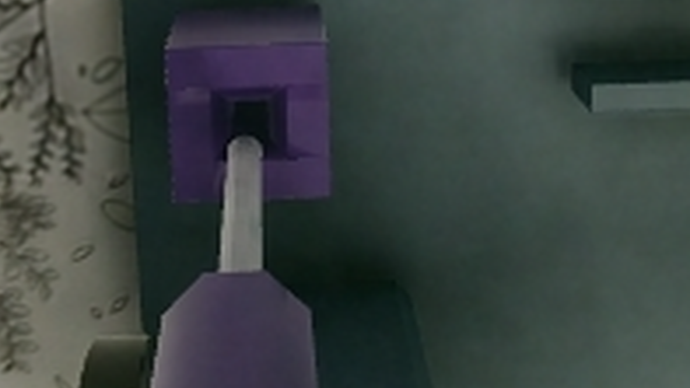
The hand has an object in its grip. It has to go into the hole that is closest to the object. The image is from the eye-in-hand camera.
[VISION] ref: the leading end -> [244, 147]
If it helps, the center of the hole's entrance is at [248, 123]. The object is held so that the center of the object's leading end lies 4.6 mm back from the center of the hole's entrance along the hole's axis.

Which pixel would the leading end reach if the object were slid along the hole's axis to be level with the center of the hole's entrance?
[245, 140]
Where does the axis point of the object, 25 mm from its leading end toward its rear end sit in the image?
[243, 190]
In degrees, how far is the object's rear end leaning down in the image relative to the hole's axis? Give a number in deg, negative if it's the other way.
-0.5
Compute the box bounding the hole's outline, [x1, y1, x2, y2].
[212, 88, 284, 158]
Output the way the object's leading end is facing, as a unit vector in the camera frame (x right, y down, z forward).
[0.03, -0.24, 0.97]
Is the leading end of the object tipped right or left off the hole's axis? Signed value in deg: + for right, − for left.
-0.4
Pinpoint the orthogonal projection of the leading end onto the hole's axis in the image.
[248, 130]
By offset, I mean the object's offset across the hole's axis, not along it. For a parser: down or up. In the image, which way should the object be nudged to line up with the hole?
up
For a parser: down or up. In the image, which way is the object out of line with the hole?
down
